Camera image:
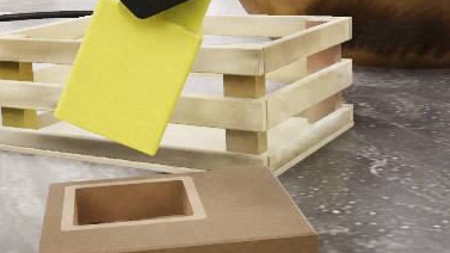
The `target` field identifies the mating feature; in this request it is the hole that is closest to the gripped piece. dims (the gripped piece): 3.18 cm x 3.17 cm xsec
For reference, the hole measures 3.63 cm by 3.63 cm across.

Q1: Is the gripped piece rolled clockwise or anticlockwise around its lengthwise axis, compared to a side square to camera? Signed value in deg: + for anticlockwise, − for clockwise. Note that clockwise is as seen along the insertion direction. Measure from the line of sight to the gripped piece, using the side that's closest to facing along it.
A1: -1
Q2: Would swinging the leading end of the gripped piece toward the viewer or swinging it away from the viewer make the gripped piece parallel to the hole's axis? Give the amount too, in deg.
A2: toward, 4°
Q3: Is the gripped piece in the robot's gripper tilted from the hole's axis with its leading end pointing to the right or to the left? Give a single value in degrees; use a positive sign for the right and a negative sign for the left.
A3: -25
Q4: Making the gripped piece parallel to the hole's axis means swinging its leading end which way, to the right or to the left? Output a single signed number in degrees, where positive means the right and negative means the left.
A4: 25
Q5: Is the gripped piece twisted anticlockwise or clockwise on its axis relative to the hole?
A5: clockwise
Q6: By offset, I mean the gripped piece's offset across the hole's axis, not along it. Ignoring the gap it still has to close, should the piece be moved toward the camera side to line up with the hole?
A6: No
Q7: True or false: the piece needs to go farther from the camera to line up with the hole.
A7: True
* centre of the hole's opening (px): (131, 201)
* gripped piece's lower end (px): (109, 123)
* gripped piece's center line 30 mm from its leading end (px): (145, 34)
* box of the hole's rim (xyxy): [72, 179, 194, 226]
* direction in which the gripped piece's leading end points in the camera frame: [-0.38, 0.90, 0.19]
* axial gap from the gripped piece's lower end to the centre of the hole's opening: 2.64 cm
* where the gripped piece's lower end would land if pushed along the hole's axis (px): (115, 204)
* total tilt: 25°
